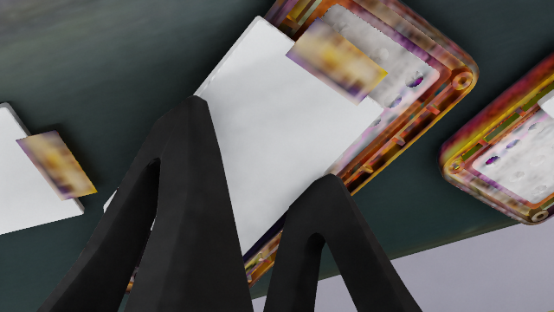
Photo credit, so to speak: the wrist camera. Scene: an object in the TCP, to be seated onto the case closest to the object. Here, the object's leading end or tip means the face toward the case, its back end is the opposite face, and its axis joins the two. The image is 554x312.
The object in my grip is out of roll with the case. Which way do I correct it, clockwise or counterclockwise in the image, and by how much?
Counterclockwise, by 7°.
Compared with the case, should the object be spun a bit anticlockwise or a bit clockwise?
anticlockwise
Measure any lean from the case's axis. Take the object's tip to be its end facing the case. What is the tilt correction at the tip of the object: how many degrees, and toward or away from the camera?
5° toward the camera
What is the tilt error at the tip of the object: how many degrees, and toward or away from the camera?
5° away from the camera
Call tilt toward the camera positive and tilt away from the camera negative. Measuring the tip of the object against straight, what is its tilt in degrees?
-5°
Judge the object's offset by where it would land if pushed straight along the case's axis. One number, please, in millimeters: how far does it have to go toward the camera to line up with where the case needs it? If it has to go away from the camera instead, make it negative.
-19.8 mm
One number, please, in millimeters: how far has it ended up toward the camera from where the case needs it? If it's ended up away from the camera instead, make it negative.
+19.8 mm
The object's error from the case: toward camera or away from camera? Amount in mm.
Toward camera, 19.8 mm.
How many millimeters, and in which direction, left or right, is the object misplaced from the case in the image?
1.6 mm, left
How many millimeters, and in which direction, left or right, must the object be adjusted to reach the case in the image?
1.6 mm, right
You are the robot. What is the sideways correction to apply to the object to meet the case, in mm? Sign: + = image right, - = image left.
+1.6 mm
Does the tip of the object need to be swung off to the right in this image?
Yes.
